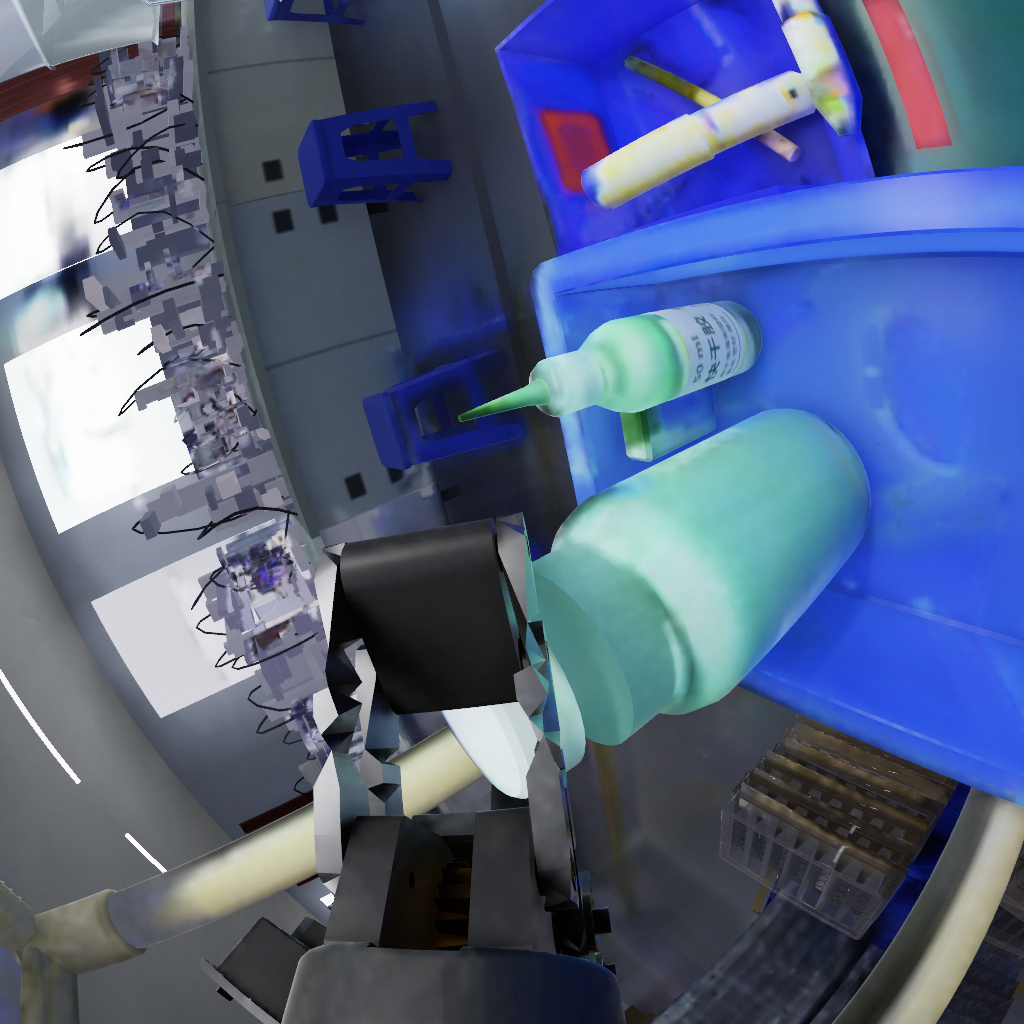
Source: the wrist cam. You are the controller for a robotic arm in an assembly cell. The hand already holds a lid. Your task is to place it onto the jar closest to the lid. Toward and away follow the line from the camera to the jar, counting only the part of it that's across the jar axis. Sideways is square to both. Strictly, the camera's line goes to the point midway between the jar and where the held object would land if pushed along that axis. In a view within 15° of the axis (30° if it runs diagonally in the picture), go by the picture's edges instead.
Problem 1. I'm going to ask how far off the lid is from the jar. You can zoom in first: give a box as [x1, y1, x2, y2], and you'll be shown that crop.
[400, 530, 690, 820]
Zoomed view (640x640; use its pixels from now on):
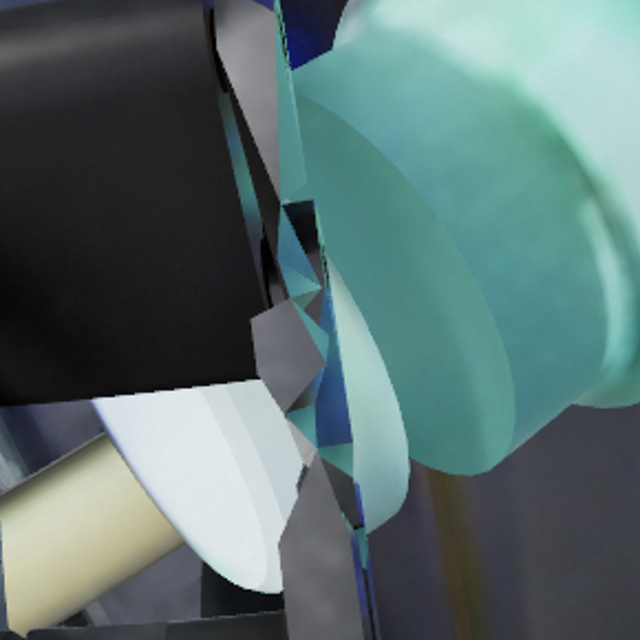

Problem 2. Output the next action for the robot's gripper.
Shift the lid 3.9 mm toward the bottom of the picture and 9.6 mm to the near side. Then guide it straight on.

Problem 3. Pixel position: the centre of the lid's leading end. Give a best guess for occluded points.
(251, 322)

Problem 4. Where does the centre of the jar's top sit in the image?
(352, 292)

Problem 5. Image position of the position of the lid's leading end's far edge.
(195, 359)

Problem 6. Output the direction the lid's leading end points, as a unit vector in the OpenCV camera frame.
[0.82, -0.34, 0.46]

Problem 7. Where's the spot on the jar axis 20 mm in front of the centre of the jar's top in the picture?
(231, 369)

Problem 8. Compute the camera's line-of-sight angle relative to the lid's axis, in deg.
70.5

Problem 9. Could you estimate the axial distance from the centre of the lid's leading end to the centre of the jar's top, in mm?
11.2

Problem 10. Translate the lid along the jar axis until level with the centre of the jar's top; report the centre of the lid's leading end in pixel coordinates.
(314, 283)

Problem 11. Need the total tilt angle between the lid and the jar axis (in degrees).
2.3
